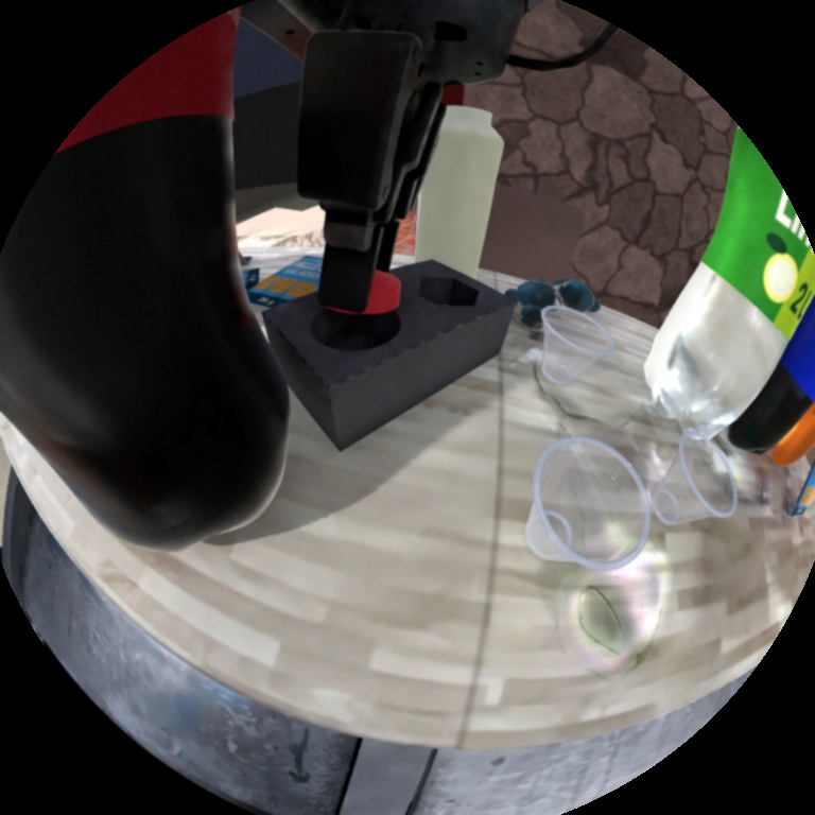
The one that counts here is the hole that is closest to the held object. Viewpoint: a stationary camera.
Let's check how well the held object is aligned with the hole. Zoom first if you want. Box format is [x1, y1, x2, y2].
[220, 190, 420, 390]
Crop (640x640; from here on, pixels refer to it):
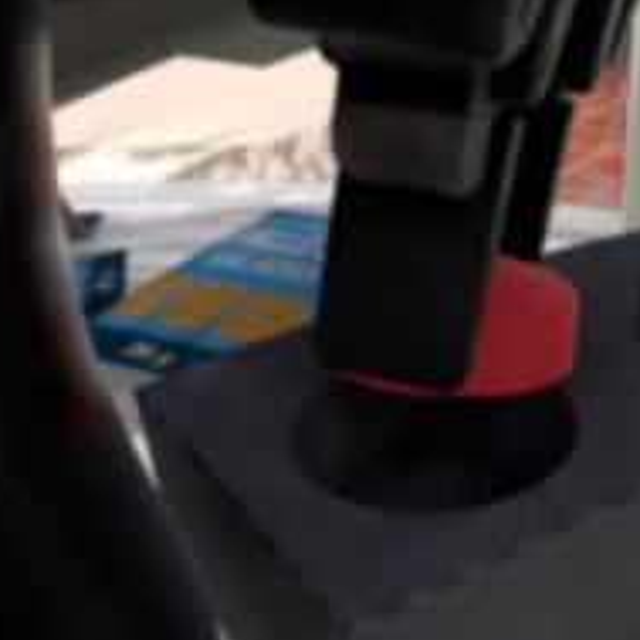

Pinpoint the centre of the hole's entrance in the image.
[433, 423]

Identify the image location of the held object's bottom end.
[449, 352]

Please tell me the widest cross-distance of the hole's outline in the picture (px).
292

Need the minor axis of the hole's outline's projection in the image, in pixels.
156

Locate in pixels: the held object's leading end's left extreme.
[325, 350]

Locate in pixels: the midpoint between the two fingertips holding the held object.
[429, 327]

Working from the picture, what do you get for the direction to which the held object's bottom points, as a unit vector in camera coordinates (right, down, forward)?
[-0.12, 0.77, 0.62]

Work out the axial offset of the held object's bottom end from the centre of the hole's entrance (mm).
3.9

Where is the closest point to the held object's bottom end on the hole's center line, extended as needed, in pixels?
[432, 401]

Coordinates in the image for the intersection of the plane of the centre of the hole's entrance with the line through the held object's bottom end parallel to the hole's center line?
[449, 373]

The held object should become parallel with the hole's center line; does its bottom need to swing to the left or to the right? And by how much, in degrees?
4° right

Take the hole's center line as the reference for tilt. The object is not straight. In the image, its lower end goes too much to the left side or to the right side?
left

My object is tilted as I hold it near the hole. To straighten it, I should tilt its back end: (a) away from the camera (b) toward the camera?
b

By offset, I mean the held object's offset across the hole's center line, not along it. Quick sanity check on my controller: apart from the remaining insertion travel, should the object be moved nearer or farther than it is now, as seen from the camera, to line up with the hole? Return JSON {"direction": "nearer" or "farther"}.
{"direction": "nearer"}

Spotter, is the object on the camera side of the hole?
No

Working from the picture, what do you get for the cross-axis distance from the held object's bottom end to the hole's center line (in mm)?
15.3

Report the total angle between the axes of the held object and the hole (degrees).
10
